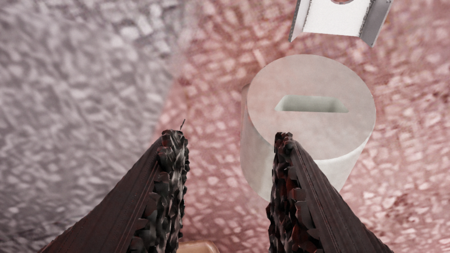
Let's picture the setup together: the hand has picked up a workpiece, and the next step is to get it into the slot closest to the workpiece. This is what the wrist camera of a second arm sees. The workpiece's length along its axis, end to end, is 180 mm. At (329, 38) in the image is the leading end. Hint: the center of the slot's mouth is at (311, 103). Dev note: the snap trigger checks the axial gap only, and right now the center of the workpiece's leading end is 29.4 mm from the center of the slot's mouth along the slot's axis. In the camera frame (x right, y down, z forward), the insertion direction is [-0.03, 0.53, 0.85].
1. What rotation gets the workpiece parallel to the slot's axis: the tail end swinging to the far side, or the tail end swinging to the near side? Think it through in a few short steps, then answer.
Leading end at (329, 38)
10 mm back along its center line: (340, 6)
If it were straight, that would be at (338, 9)
The difference has a component of 2.9 px to the far side
At about 3.0 px/mm, that's 2.9 / 3.0 = 1.0 mm
Its tail end leans asin(1.0 / 10) = 6° that way, so its leading end points to the near side
So: near side
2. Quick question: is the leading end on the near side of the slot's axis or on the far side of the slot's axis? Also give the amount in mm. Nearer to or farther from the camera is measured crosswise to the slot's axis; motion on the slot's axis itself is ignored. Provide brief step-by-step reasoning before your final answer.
Leading end at (329, 38), slot at (311, 103)
Gap along the axis ≈ 29.4 mm
Pushed straight in, it lands at (309, 104)
Its miss has a component of 1.0 px to the near side
Scale that way ≈ 2.67 px/mm
Offset = 1.0 / 2.67 = 0.4 mm
So: near side, 0.4 mm
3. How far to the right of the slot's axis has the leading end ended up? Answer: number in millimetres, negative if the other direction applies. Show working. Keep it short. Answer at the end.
Leading end at (329, 38), slot at (311, 103)
Gap along the axis ≈ 29.4 mm
Pushed straight in, it lands at (309, 104)
Its miss has a component of 0.9 px left
Scale that way ≈ 3.34 px/mm
Offset = 0.9 / 3.34 = 0.3 mm
So: -0.3
